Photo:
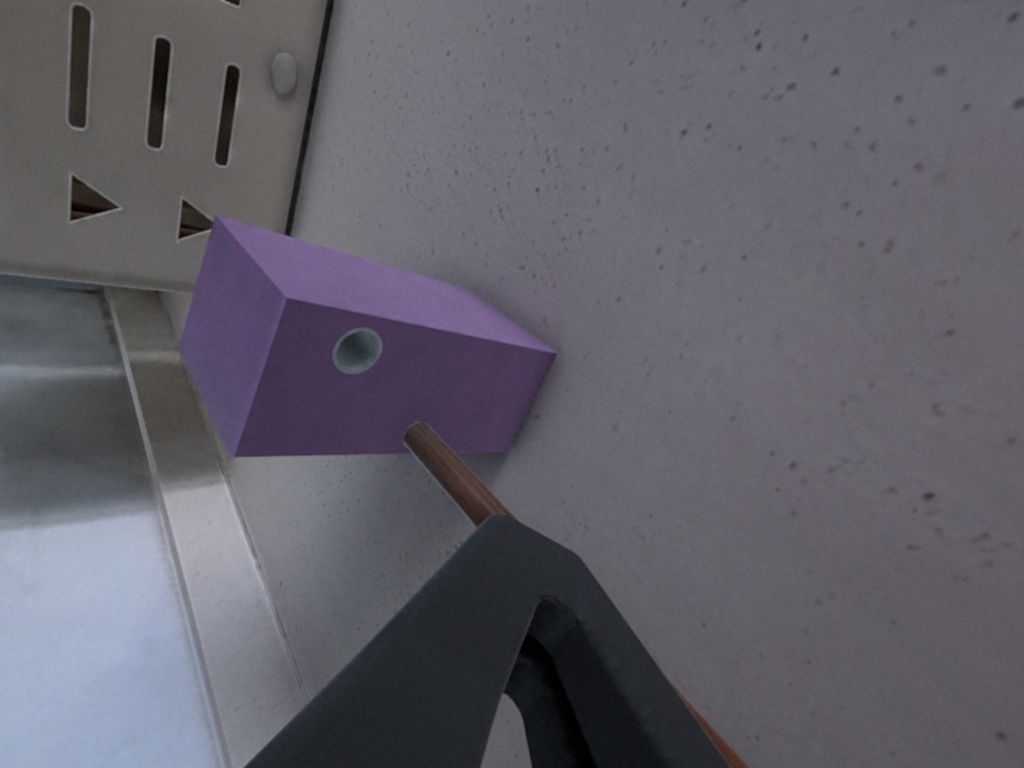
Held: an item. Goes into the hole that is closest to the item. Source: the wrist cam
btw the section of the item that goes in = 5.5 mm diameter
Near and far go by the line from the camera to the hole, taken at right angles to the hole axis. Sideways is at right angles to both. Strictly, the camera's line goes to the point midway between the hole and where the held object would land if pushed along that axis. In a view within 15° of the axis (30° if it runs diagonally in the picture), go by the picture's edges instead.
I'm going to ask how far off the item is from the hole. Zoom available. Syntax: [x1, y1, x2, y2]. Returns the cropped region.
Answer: [280, 290, 540, 550]
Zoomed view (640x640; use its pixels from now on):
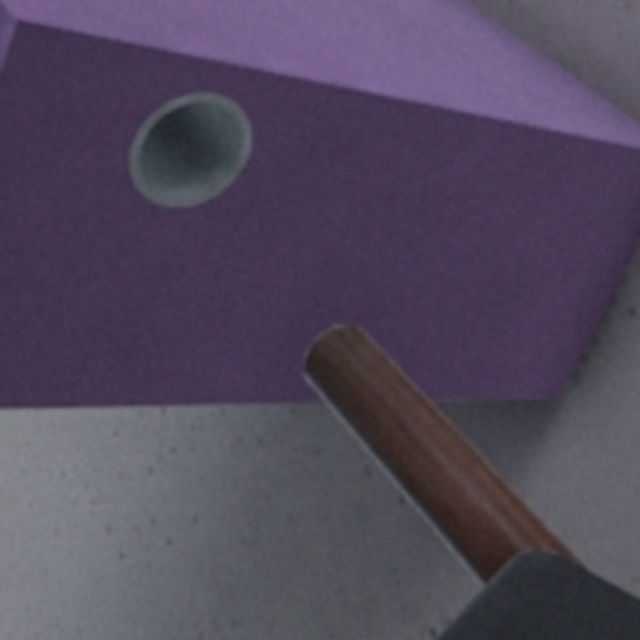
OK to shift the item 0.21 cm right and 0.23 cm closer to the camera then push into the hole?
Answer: Not yet. That move goes the wrong way. Swing the item's tail end 14.0 degrees closer to the camera, pivoting on its leading end. Shift the item 0.21 cm right and 0.23 cm farther from the camera. Then slide it straight in.
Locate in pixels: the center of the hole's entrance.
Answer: (192, 151)
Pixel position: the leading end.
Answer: (327, 345)
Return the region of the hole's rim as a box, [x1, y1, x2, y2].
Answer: [139, 101, 243, 198]
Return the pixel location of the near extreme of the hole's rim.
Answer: (161, 116)
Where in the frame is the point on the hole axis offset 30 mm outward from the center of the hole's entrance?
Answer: (389, 365)
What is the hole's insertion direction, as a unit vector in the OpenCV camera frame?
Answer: [-0.61, -0.51, 0.61]
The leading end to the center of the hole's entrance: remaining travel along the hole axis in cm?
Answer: 2.71 cm
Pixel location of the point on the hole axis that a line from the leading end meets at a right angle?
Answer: (366, 340)
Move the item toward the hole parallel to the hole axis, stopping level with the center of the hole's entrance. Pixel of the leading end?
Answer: (155, 151)
